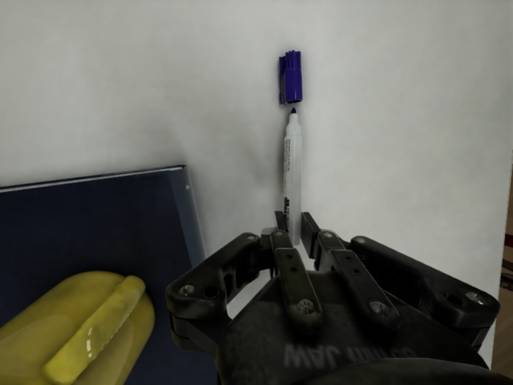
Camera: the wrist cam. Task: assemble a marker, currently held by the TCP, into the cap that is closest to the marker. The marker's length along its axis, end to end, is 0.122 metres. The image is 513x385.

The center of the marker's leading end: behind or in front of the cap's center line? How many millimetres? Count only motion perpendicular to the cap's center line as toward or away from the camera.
Unclear from this view: probably between 12 mm in front and 7 mm behind. I'd look again from closer, or from another side.
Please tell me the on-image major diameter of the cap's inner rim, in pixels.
15
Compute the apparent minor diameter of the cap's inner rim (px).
3
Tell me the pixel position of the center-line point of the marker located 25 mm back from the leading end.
[293, 133]
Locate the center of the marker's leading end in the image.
[293, 107]
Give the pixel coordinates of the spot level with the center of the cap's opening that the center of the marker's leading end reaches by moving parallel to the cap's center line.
[293, 101]
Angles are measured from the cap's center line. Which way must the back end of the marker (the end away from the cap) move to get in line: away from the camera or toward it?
Away from the camera
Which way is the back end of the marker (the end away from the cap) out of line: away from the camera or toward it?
Toward it
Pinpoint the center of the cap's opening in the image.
[293, 101]
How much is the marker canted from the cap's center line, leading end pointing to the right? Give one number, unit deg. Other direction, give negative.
3
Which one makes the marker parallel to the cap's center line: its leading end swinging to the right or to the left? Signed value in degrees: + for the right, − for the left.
-3
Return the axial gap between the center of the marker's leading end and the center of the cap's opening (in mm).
5
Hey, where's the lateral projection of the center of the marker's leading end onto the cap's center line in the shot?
[294, 107]
